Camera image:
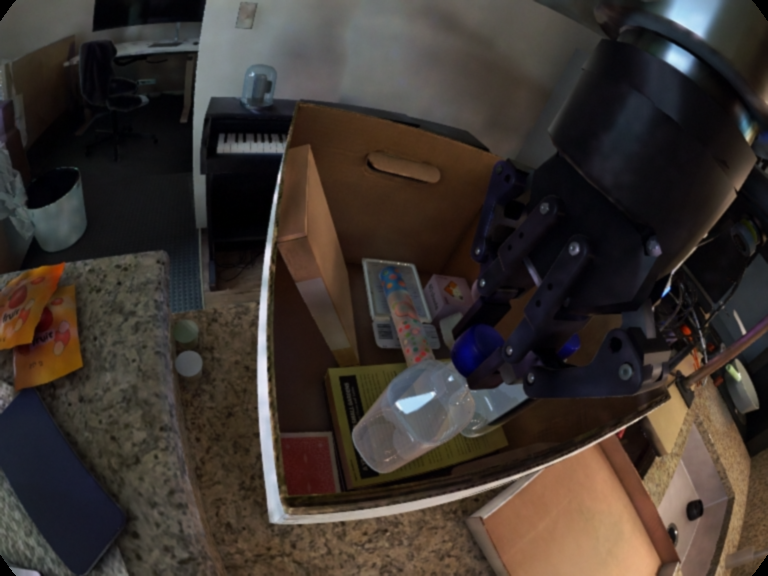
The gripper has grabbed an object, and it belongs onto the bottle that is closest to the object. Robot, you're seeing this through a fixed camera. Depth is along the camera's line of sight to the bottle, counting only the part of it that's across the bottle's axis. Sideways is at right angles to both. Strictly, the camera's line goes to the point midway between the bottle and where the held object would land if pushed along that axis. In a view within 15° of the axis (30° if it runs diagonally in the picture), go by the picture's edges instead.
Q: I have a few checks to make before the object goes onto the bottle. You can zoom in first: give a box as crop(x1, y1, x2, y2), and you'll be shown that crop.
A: crop(410, 300, 520, 410)
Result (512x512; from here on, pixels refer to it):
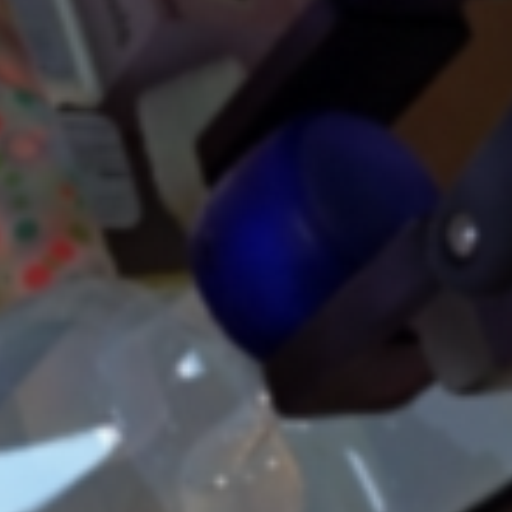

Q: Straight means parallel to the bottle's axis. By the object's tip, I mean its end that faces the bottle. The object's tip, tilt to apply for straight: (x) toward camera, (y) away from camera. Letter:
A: y

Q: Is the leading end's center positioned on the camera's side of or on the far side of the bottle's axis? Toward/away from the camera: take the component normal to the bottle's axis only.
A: camera's side

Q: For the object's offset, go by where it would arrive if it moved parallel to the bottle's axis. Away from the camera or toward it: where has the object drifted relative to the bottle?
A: Toward it
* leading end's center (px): (272, 284)
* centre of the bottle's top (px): (264, 324)
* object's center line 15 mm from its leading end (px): (344, 226)
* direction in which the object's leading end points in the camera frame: [-0.44, 0.63, 0.64]
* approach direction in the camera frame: [-0.31, 0.65, 0.70]
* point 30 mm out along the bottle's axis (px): (381, 211)
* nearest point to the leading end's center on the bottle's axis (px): (308, 282)
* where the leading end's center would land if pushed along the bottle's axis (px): (229, 327)
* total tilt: 8.2°
